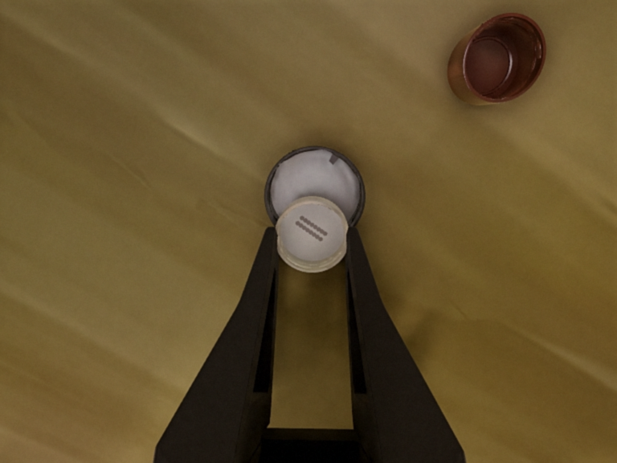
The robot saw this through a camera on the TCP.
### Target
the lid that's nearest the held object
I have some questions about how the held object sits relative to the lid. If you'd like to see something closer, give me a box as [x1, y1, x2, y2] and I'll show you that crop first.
[200, 120, 440, 360]
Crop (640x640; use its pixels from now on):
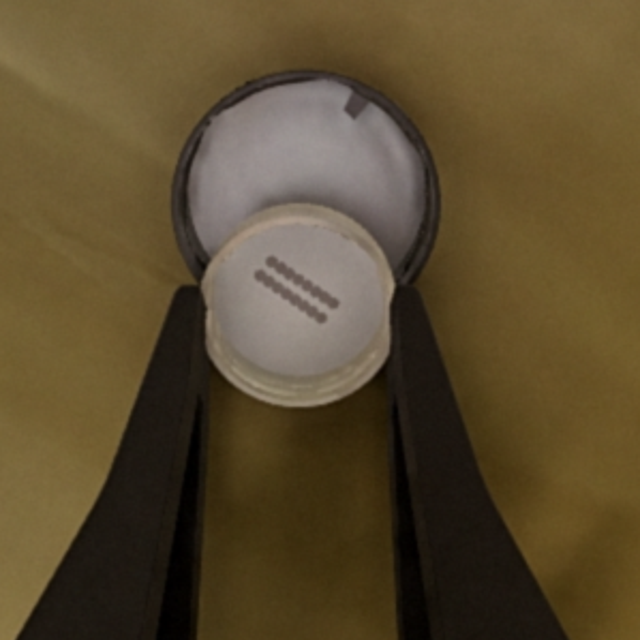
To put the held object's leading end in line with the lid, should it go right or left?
Right
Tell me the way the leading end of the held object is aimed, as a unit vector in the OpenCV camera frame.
[0.03, -0.30, 0.95]
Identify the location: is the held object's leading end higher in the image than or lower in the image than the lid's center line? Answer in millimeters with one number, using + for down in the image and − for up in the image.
13
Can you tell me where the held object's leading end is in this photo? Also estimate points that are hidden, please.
(299, 293)
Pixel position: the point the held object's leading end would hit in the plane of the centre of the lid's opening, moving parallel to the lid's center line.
(299, 289)
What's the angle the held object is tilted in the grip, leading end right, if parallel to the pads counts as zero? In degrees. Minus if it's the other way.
0
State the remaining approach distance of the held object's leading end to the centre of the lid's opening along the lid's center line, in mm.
Unclear from nearly end-on: about 0 to 6 mm. A side view would help.
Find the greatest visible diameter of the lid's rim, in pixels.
257
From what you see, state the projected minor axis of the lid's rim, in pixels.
251
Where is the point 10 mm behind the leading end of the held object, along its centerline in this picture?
(298, 313)
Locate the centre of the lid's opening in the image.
(305, 209)
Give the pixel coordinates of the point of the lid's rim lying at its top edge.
(305, 76)
